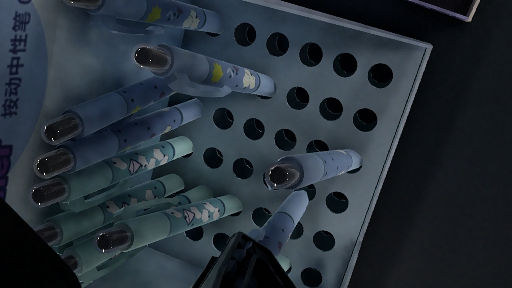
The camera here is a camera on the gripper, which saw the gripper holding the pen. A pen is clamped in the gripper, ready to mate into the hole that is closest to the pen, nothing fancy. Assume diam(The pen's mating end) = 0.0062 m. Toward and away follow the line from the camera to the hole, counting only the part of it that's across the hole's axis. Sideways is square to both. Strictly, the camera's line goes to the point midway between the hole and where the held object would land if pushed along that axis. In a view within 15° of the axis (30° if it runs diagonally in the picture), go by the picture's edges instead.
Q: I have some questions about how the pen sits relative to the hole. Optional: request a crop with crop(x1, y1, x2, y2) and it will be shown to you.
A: crop(240, 140, 340, 240)
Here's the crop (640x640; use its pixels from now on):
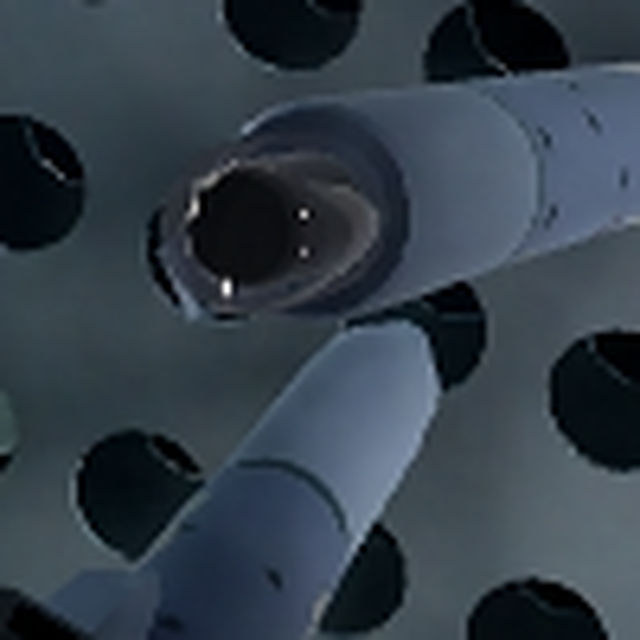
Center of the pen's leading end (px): [411, 337]
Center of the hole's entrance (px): [414, 327]
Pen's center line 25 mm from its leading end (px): [347, 426]
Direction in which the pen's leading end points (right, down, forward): [0.27, -0.17, 0.95]
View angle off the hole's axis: 21 degrees
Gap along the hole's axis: 3.1 mm
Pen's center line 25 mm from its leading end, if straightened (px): [343, 446]
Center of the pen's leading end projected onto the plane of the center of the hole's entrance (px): [418, 324]

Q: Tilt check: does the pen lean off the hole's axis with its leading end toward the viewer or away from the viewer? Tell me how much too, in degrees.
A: Away, 3 degrees
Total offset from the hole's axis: 0.4 mm
